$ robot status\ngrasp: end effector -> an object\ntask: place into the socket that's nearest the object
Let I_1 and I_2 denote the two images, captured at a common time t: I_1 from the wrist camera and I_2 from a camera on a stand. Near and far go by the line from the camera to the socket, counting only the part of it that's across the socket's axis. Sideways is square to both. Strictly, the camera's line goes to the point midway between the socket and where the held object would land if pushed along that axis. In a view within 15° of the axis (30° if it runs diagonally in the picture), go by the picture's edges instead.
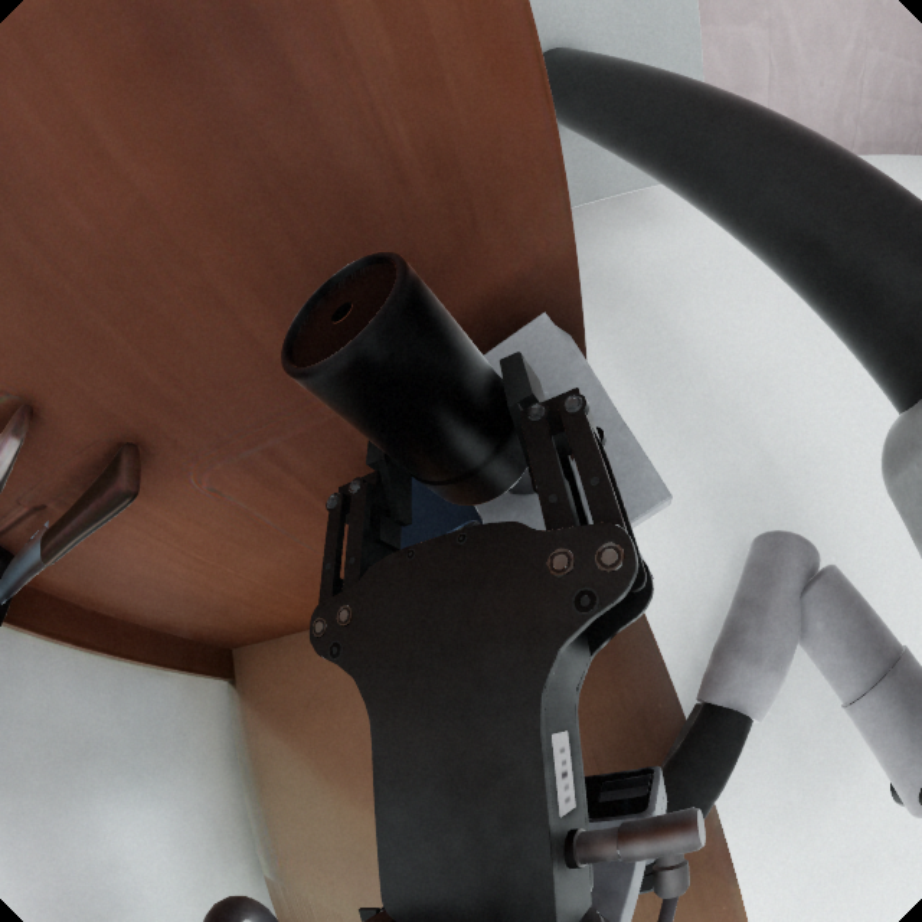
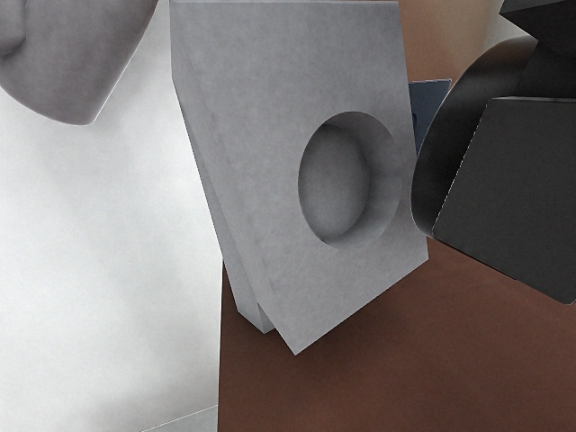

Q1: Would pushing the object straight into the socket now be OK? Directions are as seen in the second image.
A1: No. Tilt the object's tail end 17.0 deg toward the top of the picture, pivoting on its leading end. Shift the object 0.0061 m toward the bottom of the picture and 0.0101 m nearer to the camera. Then push it straight in.
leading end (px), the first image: (478,449)
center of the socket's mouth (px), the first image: (523,440)
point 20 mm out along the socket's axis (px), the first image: (507,428)
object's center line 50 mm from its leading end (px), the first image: (395,366)
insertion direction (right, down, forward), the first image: [0.43, 0.17, 0.89]
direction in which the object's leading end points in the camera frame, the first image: [0.48, 0.43, 0.76]
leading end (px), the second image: (474,154)
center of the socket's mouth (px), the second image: (357,183)
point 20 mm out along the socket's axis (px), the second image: (416,183)
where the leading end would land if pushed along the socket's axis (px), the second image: (379,164)
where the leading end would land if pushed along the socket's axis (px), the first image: (504,462)
